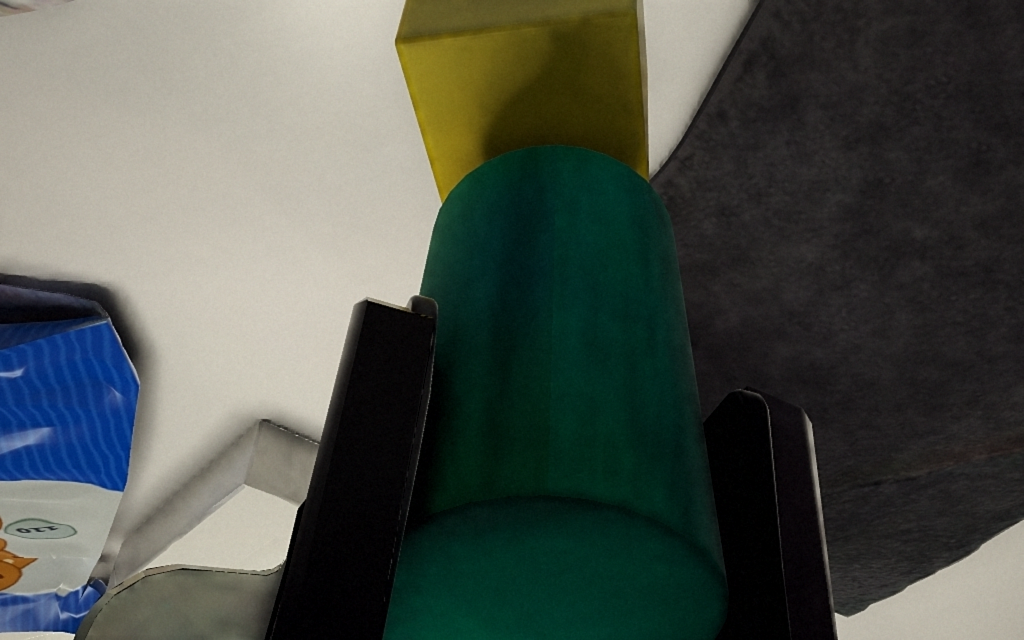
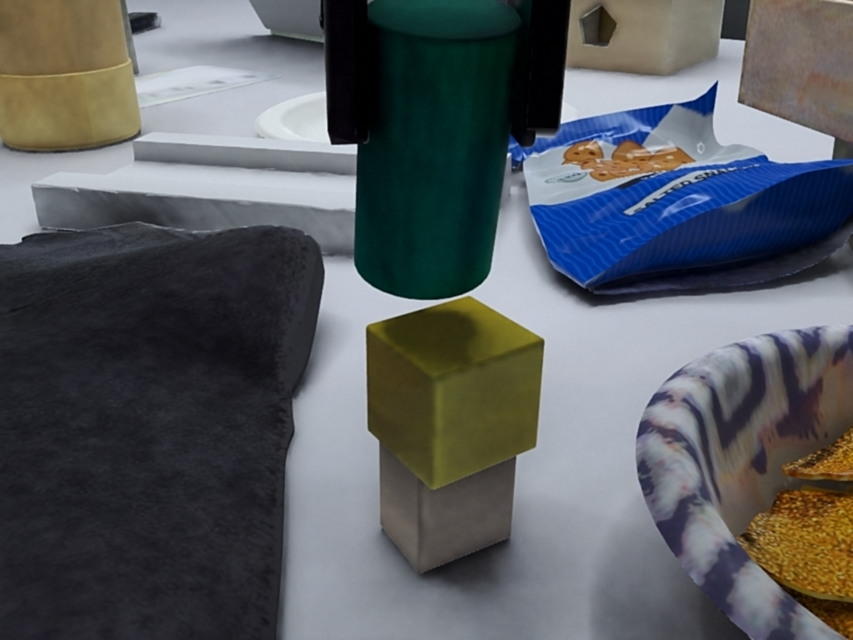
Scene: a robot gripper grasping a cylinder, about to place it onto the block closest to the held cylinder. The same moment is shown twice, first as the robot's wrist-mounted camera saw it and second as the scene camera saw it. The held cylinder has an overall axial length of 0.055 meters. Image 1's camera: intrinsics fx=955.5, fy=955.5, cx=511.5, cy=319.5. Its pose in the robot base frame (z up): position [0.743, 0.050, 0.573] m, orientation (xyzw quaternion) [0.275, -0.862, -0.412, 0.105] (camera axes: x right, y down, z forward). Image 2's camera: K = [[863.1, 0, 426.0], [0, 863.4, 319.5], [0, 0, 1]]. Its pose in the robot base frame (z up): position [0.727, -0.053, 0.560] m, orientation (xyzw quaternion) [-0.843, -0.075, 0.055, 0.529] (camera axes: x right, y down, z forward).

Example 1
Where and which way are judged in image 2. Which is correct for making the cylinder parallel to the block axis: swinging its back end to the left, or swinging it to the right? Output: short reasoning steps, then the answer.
Leading end at (422, 263)
50 mm back along its center line: (437, 39)
If it were straight, that would be at (418, 28)
The difference has a component of 19.1 px to the right
At about 5.16 px/mm, that's 19.1 / 5.16 = 3.7 mm
Its back end leans asin(3.7 / 50) = 4° that way, so its leading end points to the left
So: left
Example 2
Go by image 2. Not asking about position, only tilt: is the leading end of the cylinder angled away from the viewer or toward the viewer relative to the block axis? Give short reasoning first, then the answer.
If it were straight, the cylinder would be seen about 68° from end-on
It's seen about 58° from end-on
Its back end leans 68 - 58 = 10° toward the viewer, so its leading end points away from the viewer
So: away
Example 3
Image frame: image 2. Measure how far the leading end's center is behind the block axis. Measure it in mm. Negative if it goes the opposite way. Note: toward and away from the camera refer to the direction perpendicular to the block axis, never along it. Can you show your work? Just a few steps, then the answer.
Image 2: leading end at (422, 263), block at (453, 331)
Image 1: leading end at (552, 246), block at (529, 123)
Let g be the gap along the axis, d the offset away from image 2's camera, and s the offset to the right in image 2
s ≈ -6.8 mm
In image 2 it looks 15.1 mm out along the axis: 0.9 g + 0.45 d + 0.01 s = 15.1
In image 1 it looks 15.3 mm out along the axis: 0.63 g + 0.72 d - 0.3 s = 15.3
Solving: g = 13.6 mm, d = 6.5 mm
So: 6.5
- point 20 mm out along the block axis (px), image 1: (523, 232)
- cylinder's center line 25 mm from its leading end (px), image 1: (550, 380)
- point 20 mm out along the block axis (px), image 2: (453, 246)
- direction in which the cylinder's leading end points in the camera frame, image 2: [-0.06, 0.81, 0.58]
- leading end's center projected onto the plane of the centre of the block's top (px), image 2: (423, 318)
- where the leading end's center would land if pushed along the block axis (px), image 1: (554, 175)
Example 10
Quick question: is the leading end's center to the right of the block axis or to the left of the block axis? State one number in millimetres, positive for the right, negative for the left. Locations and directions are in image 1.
3.6
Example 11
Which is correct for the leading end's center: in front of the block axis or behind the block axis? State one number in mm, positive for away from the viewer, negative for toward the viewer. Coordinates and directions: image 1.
8.8
